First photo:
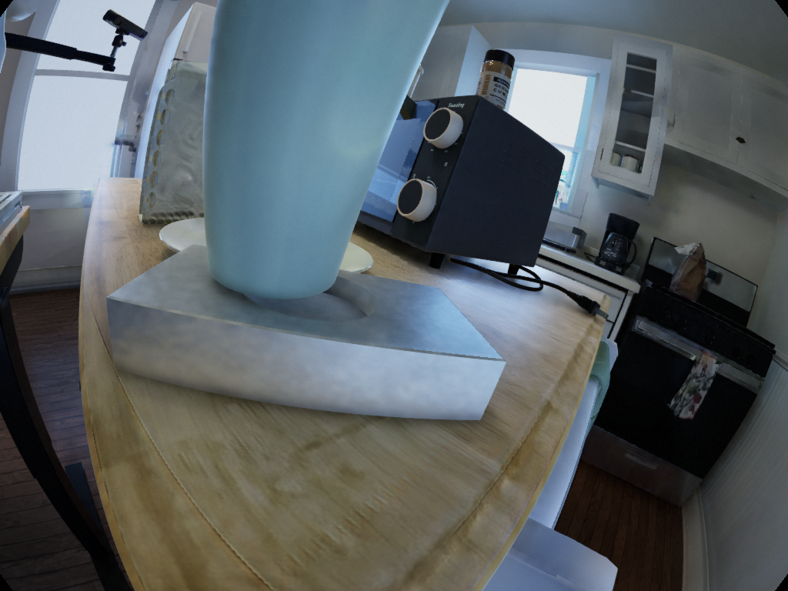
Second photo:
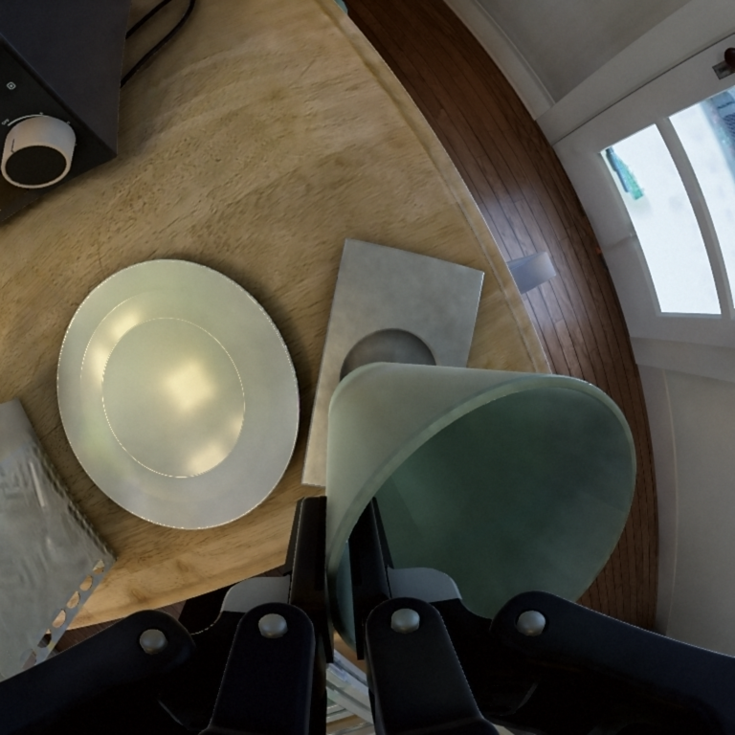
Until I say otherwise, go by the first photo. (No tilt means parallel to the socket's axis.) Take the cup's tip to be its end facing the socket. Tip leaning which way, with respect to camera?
Away from the camera.
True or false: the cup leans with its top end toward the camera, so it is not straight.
True
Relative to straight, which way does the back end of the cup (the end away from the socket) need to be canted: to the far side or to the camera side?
Far side
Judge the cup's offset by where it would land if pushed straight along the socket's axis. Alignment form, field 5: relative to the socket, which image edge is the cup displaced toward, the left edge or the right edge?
Left edge
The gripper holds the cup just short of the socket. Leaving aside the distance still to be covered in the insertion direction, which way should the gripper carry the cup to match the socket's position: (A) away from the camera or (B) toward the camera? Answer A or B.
B
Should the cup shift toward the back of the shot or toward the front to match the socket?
Toward the front
